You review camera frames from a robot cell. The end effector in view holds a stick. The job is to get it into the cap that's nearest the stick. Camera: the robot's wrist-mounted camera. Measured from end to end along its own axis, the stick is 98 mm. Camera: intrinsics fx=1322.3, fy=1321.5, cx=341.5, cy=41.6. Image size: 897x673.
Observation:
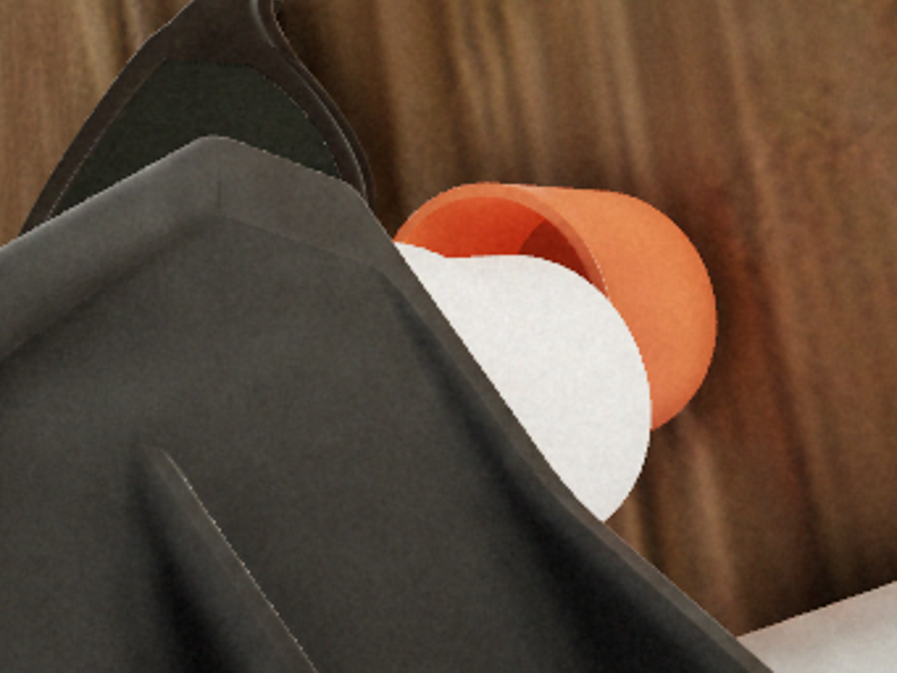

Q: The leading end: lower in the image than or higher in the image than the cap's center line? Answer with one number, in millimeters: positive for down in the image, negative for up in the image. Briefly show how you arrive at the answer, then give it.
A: Leading end at (519, 396), cap at (484, 324)
Gap along the axis ≈ 9.2 mm
Pushed straight in, it lands at (571, 386)
Its miss has a component of 73.9 px down in the image
Scale that way ≈ 11.24 px/mm
Offset = 73.9 / 11.24 = 6.6 mm
=> 6.6
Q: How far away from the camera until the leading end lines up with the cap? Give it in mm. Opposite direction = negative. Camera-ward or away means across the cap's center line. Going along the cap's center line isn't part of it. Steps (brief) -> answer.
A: Leading end at (519, 396), cap at (484, 324)
Gap along the axis ≈ 9.2 mm
Pushed straight in, it lands at (571, 386)
Its miss has a component of 76.0 px closer to the camera
Scale that way ≈ 9.43 px/mm
Offset = 76.0 / 9.43 = 8.1 mm
=> 8.1
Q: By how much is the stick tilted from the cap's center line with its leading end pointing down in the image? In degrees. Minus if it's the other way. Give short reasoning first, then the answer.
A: Leading end at (519, 396)
10 mm back along its center line: (456, 411)
If it were straight, that would be at (454, 409)
The difference has a component of 2.3 px down in the image
At about 13.32 px/mm, that's 2.3 / 13.32 = 0.2 mm
Its tail end leans asin(0.2 / 10) = 1° that way, so its leading end points up in the image
=> -1
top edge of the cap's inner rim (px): (463, 197)
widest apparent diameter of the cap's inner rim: 263 px
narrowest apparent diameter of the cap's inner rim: 218 px
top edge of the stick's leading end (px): (494, 257)
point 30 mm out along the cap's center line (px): (276, 346)
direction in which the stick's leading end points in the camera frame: [0.60, 0.10, 0.80]
